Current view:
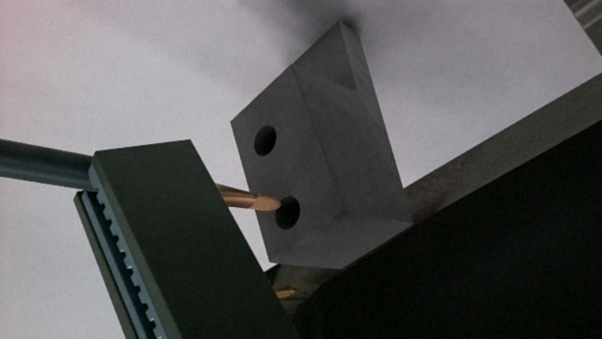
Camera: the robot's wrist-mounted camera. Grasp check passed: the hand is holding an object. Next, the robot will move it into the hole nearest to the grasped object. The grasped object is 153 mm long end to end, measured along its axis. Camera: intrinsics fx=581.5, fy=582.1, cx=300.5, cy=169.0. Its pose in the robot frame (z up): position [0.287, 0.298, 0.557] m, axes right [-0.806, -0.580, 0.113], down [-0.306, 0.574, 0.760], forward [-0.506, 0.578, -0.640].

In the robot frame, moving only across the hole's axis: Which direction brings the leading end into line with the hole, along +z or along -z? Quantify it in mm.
2.3 mm +z
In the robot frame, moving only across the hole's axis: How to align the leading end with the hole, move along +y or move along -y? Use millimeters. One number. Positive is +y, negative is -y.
-0.6
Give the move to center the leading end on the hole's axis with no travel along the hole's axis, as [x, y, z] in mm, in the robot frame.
[-0.6, -0.6, 2.3]
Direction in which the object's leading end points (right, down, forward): [0.85, 0.18, 0.50]
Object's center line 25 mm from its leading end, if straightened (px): [205, 192]
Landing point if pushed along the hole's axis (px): [283, 206]
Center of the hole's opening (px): [287, 212]
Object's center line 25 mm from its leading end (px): [192, 190]
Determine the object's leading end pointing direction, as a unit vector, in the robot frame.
[-0.99, -0.10, -0.08]
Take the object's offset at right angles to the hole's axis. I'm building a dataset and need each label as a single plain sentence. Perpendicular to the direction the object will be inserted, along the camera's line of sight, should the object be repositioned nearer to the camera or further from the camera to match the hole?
It should be repositioned nearer to the camera.
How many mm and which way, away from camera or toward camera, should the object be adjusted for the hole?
2.0 mm toward the camera.
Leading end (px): [280, 206]
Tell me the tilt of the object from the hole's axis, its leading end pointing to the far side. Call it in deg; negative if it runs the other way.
-15
